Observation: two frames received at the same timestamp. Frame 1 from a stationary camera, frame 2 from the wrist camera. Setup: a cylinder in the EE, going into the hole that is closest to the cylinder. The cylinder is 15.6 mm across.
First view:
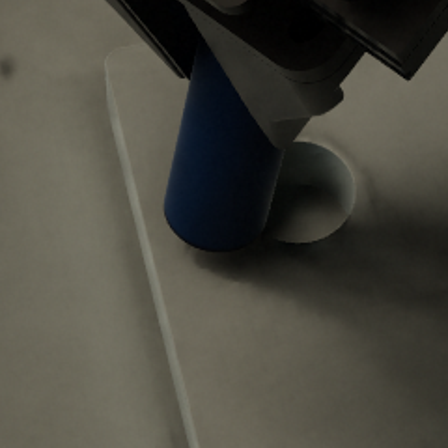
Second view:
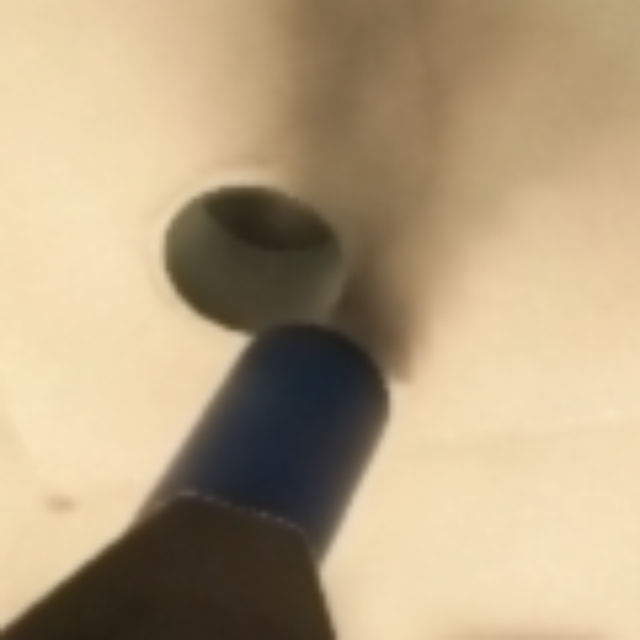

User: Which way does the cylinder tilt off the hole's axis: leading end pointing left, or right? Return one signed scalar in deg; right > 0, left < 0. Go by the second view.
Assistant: +10
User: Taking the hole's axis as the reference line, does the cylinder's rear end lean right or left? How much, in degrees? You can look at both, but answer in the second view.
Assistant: Left, 10°
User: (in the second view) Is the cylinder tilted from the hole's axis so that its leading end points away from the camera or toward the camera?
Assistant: Away
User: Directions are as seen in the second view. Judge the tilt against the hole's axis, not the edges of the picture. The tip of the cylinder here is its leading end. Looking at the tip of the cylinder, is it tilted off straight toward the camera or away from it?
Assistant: Away
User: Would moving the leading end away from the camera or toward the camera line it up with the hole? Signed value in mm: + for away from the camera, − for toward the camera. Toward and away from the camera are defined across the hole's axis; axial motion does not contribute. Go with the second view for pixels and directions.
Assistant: -11
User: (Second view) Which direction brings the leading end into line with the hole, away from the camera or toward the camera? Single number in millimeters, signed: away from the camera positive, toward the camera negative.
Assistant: -11
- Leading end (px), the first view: (214, 211)
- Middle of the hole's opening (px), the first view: (297, 191)
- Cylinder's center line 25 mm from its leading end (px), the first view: (239, 110)
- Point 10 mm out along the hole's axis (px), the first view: (299, 159)
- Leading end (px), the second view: (312, 392)
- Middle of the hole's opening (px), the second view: (253, 262)
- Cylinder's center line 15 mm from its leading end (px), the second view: (261, 484)
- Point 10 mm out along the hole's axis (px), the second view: (233, 330)
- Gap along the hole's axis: 3 mm
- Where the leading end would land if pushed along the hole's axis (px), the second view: (318, 369)
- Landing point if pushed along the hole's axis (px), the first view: (214, 222)
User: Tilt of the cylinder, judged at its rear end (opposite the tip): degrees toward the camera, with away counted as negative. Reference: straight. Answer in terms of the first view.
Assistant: -8°
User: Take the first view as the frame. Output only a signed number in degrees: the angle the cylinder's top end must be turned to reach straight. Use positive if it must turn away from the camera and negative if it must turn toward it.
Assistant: -8
